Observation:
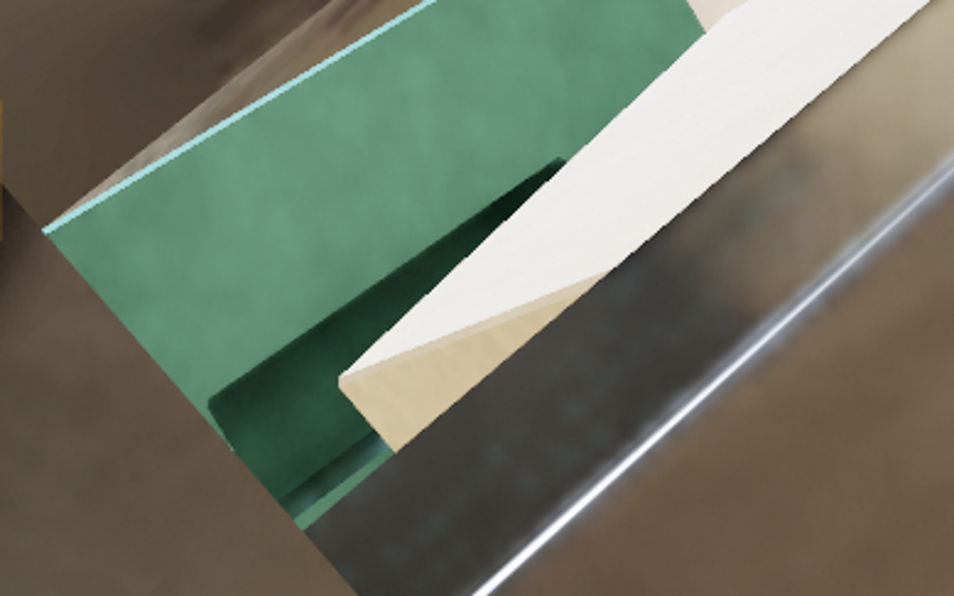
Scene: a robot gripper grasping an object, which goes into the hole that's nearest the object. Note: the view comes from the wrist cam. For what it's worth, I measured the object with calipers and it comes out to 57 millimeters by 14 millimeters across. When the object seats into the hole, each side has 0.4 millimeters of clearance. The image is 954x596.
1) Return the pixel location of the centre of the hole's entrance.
(430, 329)

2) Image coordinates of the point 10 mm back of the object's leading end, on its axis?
(633, 224)

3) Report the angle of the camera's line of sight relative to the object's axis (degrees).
27.7

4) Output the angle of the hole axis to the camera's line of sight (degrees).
37.7

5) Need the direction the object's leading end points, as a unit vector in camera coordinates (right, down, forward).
[-0.34, 0.18, 0.92]

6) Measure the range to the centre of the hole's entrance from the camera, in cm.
25.9 cm

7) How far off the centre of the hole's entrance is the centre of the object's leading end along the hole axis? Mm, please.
32.9 mm

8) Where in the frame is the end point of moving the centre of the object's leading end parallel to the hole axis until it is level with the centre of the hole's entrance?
(396, 328)

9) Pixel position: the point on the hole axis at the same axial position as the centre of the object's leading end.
(623, 246)

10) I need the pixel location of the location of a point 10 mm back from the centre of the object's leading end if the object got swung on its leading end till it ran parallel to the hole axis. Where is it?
(653, 215)

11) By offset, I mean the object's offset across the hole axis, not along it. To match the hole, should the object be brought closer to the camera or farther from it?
Farther

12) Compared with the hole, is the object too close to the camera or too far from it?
Too close

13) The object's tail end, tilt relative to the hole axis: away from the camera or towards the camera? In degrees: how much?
14.2 deg towards

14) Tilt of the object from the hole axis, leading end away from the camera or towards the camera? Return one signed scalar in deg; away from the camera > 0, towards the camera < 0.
14.2

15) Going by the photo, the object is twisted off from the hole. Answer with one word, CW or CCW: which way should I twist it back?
CW

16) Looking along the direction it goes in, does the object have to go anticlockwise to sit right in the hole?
No

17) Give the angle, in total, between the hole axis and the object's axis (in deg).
14.2
